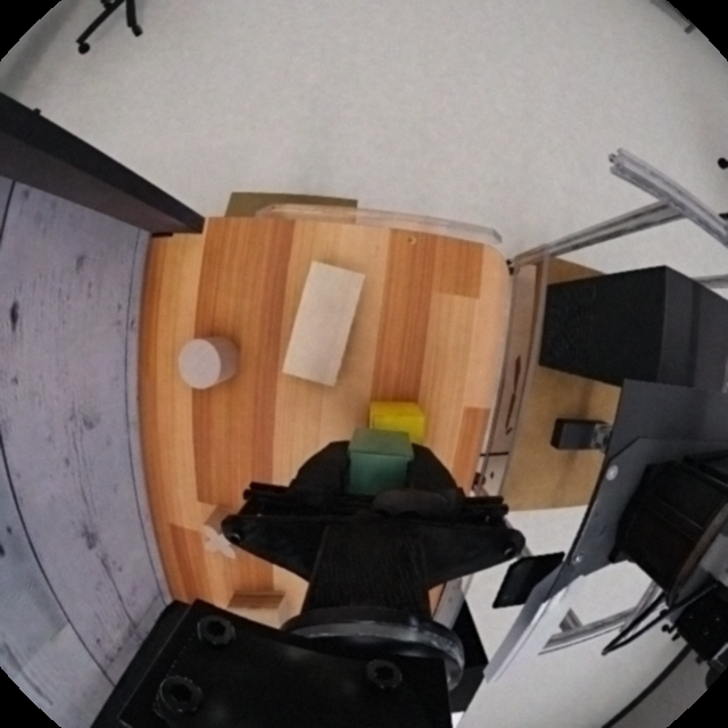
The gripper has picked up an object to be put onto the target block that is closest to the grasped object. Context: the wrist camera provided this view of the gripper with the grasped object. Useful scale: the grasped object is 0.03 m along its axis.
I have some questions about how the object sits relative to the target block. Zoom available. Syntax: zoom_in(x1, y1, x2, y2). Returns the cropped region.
zoom_in(300, 350, 470, 520)
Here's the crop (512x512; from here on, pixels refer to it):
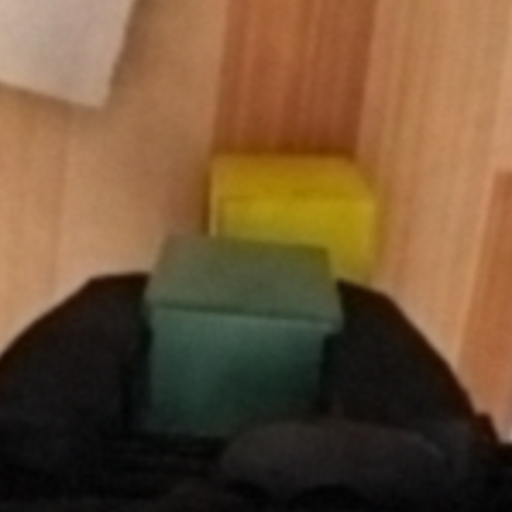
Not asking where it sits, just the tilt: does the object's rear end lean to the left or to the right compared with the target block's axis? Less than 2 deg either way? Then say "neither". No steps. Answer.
left
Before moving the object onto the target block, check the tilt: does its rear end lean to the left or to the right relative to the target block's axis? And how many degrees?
left, 5 deg
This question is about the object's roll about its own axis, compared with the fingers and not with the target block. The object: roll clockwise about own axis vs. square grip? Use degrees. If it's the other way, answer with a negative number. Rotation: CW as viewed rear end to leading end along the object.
3
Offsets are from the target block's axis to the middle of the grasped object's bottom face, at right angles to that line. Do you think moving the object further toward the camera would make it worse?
No
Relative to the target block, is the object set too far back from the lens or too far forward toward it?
Too far back from the lens, 1 mm.
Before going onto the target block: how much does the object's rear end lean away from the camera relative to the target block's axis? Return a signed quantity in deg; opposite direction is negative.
0
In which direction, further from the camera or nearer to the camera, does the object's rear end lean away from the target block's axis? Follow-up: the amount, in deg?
0 deg
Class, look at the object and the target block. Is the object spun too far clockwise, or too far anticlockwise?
clockwise
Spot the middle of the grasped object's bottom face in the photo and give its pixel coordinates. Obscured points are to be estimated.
(238, 313)
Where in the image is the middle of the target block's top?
(295, 271)
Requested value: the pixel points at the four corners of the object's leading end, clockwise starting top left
(162, 227), (331, 244), (309, 393), (149, 376)
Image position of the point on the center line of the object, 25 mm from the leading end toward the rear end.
(233, 382)
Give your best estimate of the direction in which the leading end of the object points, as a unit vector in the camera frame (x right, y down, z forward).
[0.07, -0.14, 0.99]
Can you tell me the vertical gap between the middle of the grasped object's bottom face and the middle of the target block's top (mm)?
10 mm
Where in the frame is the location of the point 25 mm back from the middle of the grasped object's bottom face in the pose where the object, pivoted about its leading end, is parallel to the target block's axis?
(247, 378)
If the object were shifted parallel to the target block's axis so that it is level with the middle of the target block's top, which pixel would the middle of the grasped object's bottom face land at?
(234, 291)
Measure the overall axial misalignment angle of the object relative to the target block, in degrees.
5 deg
